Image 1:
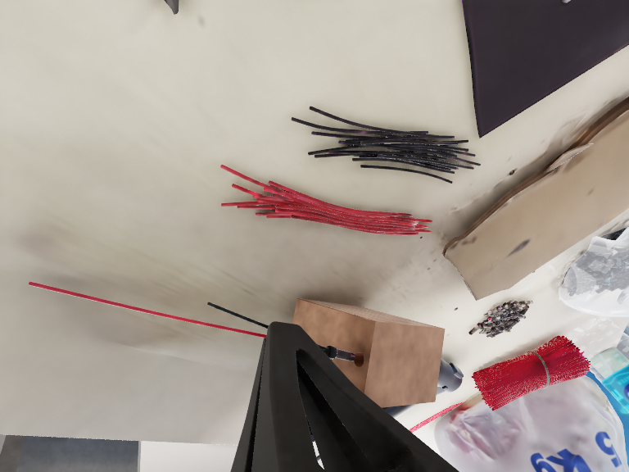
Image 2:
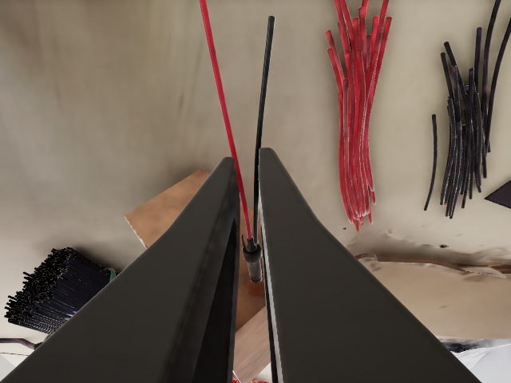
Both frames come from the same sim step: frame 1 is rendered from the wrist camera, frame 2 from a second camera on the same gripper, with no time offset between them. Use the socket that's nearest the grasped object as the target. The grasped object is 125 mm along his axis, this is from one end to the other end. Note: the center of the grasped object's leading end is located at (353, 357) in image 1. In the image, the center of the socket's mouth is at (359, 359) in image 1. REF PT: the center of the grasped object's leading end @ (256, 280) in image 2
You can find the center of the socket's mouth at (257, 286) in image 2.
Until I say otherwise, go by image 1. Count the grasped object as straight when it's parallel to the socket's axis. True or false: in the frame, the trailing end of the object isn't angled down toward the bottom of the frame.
True
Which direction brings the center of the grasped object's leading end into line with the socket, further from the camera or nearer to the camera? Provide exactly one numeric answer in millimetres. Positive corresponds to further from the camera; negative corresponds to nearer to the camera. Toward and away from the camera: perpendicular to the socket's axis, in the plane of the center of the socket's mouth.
-1
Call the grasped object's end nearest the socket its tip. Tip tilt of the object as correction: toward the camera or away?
As correction, the tip should be tilted 5.8° away from the camera.
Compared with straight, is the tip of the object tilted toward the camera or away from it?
The tip is tilted 5.8° toward the camera.
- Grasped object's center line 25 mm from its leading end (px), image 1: (308, 346)
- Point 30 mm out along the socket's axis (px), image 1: (307, 358)
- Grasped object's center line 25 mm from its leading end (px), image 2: (248, 221)
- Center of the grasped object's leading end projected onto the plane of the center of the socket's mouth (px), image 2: (257, 284)
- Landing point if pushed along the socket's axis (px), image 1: (358, 357)
